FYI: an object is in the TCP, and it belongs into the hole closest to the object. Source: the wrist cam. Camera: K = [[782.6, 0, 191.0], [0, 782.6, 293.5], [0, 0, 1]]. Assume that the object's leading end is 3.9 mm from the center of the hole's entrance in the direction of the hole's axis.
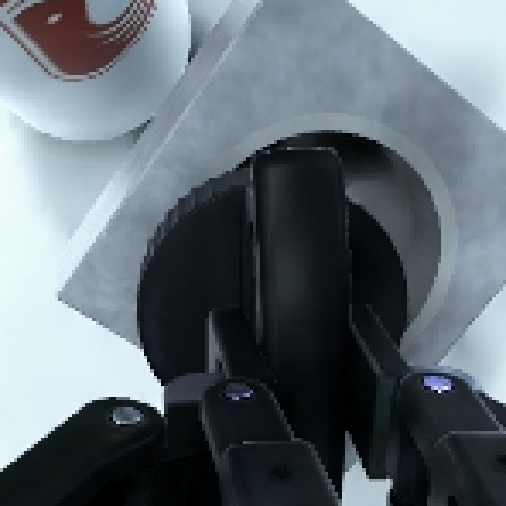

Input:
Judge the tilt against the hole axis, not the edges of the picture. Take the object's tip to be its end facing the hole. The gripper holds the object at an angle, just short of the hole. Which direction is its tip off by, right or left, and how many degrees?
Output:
Right, 4 degrees
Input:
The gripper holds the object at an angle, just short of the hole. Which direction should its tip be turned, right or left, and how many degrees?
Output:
Left, 4 degrees
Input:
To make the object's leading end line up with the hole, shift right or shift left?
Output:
right
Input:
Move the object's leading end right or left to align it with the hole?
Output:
right
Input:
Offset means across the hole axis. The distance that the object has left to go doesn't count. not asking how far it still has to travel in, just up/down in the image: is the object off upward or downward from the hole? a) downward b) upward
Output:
a
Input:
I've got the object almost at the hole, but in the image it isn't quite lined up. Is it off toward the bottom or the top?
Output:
bottom
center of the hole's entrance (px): (318,260)
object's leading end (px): (262,285)
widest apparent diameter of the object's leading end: 246 px
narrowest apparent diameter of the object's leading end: 228 px
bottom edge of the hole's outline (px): (311,375)
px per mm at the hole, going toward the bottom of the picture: 3.4
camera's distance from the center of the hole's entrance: 22.4 cm
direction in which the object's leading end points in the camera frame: [-0.05, -0.35, 0.94]
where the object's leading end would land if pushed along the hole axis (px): (259,281)
